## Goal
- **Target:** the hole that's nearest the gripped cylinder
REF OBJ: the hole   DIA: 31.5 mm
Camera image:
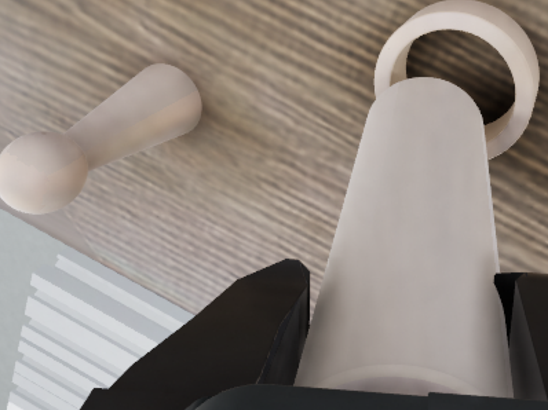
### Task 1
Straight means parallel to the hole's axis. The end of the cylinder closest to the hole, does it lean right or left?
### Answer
It leans left.
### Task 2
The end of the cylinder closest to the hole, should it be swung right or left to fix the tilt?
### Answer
It should be swung right.
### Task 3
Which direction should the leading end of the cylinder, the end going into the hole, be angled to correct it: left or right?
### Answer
right
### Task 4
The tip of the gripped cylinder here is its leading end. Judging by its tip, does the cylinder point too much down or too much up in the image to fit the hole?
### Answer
up
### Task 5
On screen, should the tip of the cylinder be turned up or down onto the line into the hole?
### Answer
down
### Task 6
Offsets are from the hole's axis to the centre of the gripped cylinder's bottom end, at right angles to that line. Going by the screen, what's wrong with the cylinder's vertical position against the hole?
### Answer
It's low
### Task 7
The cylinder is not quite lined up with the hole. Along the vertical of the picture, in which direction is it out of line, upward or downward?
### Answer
Downward
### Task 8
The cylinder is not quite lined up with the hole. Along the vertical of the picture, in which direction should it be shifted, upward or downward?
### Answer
Upward
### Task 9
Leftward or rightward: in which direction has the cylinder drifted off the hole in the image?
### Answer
Leftward
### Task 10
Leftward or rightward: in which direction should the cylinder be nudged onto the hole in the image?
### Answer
Rightward
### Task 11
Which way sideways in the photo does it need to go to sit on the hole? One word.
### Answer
right
